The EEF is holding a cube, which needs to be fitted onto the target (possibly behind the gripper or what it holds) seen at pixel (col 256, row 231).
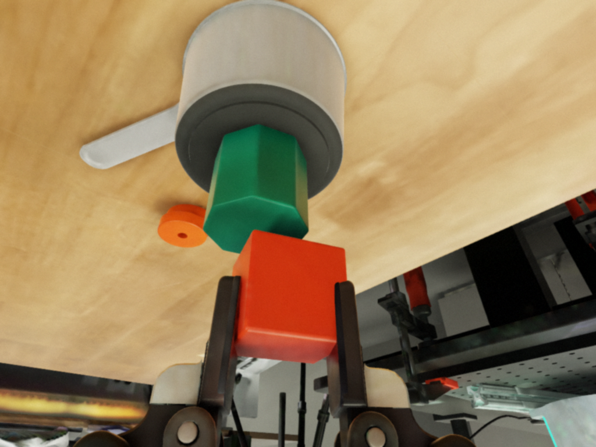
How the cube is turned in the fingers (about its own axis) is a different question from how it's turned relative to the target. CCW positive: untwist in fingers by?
+17.0°
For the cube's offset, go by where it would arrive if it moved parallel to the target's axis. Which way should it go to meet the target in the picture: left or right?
Left
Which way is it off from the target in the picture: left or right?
Right
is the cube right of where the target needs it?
yes
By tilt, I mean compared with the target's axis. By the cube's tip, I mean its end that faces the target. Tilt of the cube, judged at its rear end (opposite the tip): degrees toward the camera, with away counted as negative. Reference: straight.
-2.4°
